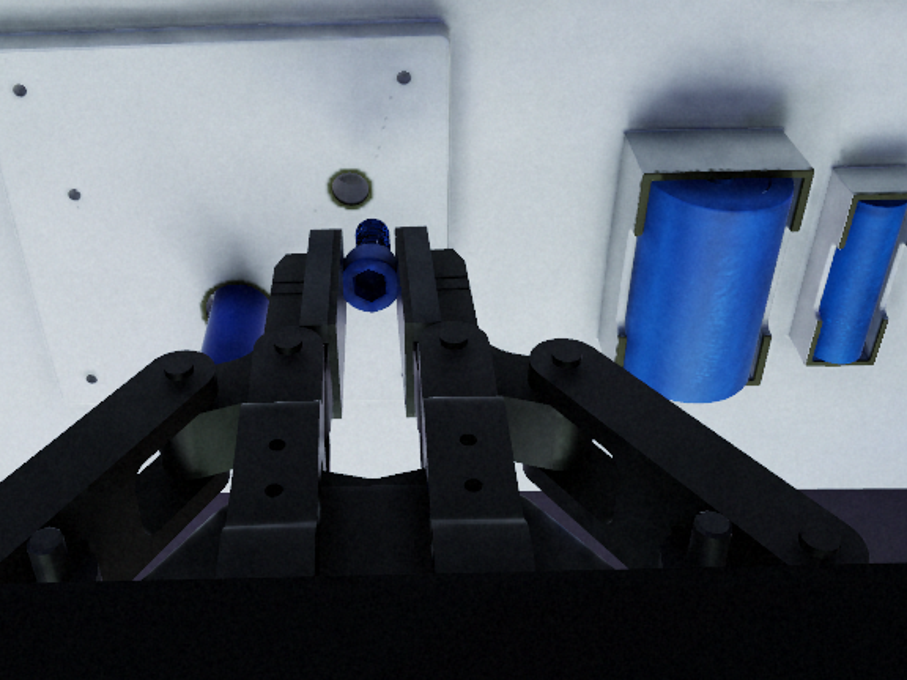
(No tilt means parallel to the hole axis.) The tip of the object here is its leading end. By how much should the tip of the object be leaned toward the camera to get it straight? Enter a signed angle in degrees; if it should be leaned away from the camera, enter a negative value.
11°
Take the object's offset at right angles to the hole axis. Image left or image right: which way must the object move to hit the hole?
Image left
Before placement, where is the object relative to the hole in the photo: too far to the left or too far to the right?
It's too far to the right.
